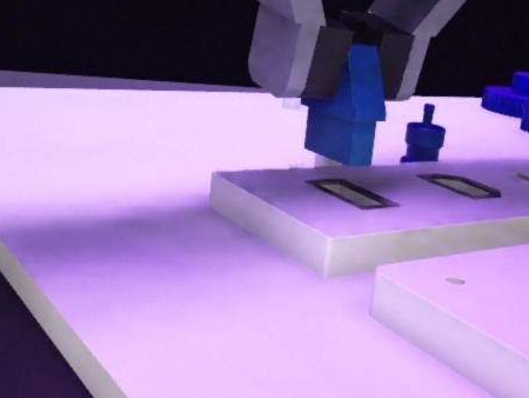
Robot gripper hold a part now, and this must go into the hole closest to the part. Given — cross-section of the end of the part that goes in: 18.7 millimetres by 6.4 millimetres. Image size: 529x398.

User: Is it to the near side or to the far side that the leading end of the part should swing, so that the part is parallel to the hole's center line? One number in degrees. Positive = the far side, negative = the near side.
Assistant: 1

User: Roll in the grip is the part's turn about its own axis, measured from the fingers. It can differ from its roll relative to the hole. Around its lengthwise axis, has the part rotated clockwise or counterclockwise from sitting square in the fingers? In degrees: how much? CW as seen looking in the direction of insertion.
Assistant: 1° counterclockwise

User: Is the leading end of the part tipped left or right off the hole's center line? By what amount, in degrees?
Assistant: 1° right

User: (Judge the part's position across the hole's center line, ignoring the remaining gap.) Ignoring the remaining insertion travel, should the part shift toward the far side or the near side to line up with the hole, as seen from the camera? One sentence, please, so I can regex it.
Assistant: It should shift toward the near side.

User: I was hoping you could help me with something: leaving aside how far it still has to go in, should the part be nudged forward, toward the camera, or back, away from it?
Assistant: forward

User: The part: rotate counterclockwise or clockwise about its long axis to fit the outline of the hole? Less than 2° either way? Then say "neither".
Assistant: neither

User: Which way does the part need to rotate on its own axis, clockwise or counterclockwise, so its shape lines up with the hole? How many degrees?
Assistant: 0°
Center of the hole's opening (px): (350, 193)
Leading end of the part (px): (336, 156)
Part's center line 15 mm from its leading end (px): (343, 94)
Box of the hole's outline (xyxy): [314, 181, 389, 206]
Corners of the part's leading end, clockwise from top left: (303, 148), (324, 147), (371, 165), (349, 166)
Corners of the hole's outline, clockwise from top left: (314, 182), (339, 181), (389, 203), (363, 206)
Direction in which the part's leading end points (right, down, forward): [-0.11, 0.97, 0.22]
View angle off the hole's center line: 75°

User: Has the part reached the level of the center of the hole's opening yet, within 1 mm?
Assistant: No
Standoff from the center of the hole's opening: 7.8 mm
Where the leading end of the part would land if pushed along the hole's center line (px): (332, 188)
